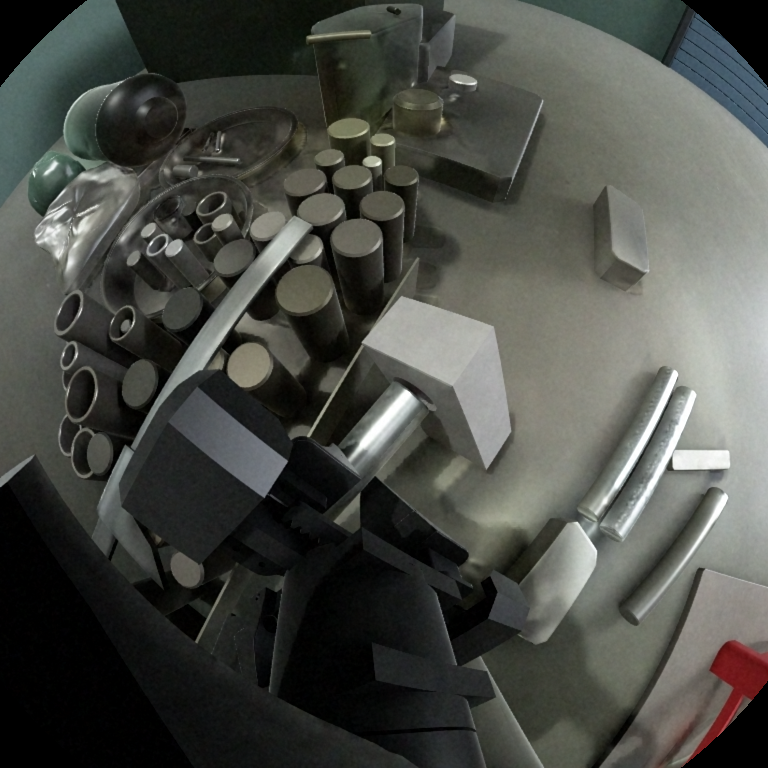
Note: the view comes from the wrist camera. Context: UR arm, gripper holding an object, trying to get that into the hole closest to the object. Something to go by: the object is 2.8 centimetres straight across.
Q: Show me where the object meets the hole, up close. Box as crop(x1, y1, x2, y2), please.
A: crop(310, 330, 480, 500)
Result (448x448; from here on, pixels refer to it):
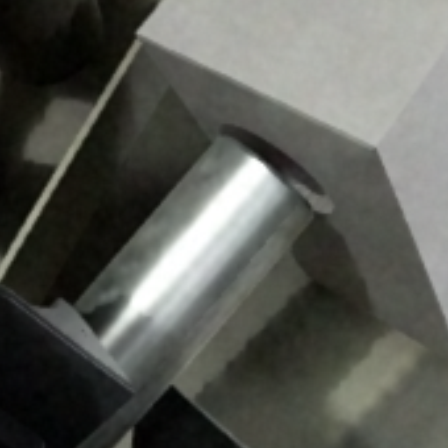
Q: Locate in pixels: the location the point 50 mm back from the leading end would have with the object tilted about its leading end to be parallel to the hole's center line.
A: [132, 350]
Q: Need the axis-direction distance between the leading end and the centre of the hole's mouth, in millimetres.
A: 2 mm
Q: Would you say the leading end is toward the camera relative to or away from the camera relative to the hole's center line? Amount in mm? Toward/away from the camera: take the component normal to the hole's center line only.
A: Hard to tell from this view: probably between 7 mm toward and 4 mm away. A closer look or another angle would help.
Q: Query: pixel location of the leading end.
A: [269, 173]
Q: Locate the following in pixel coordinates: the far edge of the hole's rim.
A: [265, 182]
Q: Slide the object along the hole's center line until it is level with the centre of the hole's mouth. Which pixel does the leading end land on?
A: [275, 164]
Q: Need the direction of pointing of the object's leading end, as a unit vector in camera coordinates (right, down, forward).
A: [0.65, -0.76, 0.08]
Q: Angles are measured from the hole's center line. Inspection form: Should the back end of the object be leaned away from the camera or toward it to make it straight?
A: The back end should be leaned 8° toward the camera.
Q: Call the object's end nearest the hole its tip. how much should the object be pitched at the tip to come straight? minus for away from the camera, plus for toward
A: -8°
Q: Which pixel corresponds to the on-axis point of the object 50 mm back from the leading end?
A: [125, 341]
